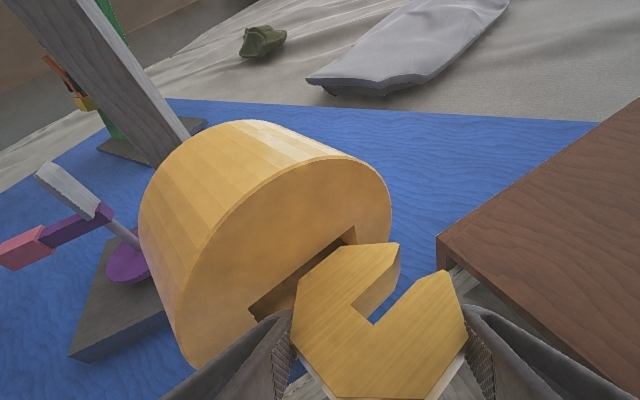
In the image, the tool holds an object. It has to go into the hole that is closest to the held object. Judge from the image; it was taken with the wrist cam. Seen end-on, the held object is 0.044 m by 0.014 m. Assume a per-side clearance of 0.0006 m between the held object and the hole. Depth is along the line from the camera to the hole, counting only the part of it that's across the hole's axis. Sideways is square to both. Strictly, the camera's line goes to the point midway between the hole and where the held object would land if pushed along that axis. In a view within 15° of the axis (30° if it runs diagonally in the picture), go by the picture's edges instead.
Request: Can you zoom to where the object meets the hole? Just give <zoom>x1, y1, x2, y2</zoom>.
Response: <zoom>170, 110, 460, 400</zoom>
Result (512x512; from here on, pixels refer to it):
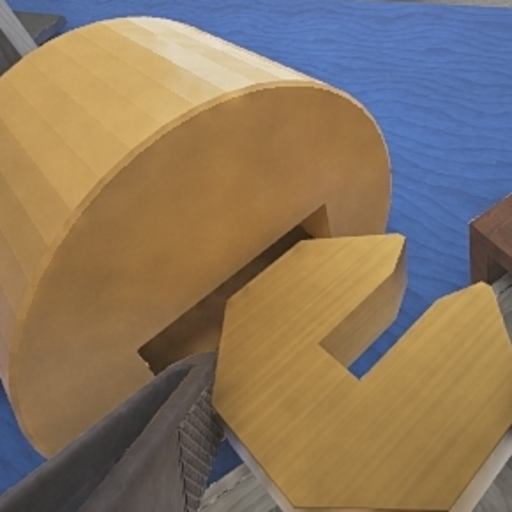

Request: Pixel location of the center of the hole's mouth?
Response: (248, 293)

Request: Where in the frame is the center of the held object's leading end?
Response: (271, 291)

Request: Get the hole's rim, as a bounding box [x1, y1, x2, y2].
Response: [136, 202, 333, 391]

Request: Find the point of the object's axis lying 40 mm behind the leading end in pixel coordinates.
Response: (460, 451)

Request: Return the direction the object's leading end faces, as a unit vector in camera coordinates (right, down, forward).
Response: [-0.64, -0.37, 0.67]

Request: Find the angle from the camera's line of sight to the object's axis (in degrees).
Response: 57°

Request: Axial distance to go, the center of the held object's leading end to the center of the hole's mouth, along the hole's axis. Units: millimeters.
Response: 4.4 mm

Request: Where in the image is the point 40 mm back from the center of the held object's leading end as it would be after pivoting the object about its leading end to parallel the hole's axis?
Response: (455, 460)

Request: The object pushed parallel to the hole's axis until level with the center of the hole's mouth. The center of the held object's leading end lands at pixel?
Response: (257, 278)

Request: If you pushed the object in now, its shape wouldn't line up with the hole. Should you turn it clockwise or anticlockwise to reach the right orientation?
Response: Turn it anticlockwise.

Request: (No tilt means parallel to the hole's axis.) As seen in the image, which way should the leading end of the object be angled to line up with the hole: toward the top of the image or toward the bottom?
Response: top

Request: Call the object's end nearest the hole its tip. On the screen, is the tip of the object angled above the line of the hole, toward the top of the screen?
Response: No
